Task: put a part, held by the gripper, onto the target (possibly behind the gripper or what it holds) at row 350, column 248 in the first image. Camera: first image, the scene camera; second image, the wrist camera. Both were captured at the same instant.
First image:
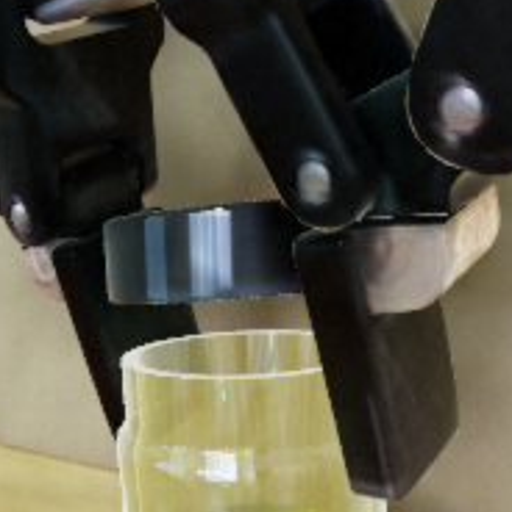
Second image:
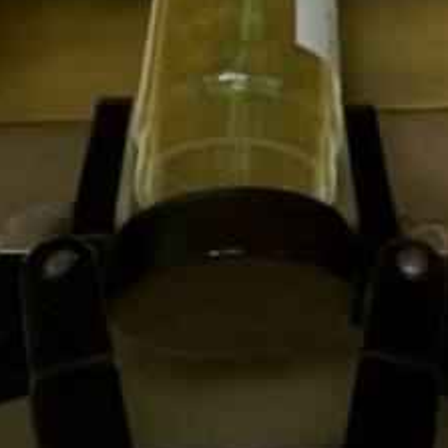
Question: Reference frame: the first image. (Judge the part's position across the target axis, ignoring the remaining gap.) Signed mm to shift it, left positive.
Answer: 1.3 mm
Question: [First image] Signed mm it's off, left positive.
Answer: -1.3 mm
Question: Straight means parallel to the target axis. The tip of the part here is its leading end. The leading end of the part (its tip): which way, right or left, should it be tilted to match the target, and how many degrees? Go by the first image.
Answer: Left, 2°
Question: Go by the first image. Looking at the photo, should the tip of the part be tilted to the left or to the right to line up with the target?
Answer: To the left.
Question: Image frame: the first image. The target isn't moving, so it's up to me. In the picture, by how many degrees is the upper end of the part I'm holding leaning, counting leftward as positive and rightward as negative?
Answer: 2°
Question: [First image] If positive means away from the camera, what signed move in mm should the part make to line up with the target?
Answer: -1.8 mm
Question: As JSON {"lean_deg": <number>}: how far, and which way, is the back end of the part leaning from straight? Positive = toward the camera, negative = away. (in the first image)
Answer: {"lean_deg": -3}
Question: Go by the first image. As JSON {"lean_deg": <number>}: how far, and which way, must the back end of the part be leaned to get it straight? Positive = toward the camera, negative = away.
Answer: {"lean_deg": 3}
